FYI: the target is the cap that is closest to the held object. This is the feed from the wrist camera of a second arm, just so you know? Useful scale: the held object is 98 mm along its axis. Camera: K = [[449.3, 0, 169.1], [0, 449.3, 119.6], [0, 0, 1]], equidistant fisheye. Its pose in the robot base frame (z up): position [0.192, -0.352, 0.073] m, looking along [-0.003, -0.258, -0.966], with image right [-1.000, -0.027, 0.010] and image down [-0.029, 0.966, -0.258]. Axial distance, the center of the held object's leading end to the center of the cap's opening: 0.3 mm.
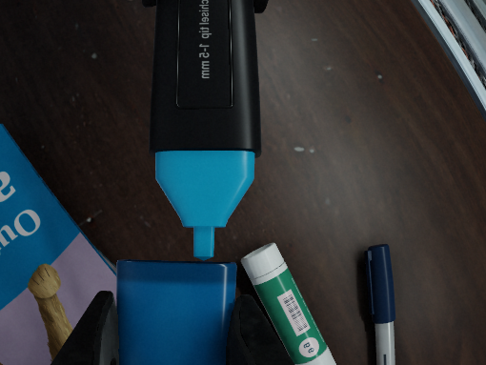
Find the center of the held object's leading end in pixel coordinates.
(203, 260)
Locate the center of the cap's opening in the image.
(177, 262)
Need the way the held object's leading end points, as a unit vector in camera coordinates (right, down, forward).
[-0.03, 0.96, -0.28]
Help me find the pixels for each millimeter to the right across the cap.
4.4
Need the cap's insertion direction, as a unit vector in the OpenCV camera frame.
[-0.03, 0.96, -0.27]
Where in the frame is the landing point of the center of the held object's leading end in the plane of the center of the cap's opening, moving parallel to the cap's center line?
(203, 262)
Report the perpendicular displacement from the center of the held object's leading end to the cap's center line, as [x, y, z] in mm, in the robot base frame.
[6.2, 0.0, 2.0]
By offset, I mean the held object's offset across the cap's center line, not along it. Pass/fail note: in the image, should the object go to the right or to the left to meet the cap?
To the left
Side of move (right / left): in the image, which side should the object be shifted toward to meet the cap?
Left
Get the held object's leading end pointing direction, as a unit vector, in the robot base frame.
[0.00, 1.00, 0.03]
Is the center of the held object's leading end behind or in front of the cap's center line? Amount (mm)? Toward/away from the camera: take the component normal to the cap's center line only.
Hard to tell from this view: probably between 3 mm in front and 17 mm behind. A closer look or another angle would help.
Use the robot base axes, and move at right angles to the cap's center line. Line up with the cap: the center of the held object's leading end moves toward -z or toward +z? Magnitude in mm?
Can't tell exactly from this view: probably between 5 mm -z and 16 mm +z. I'd look again from closer, or from another side.
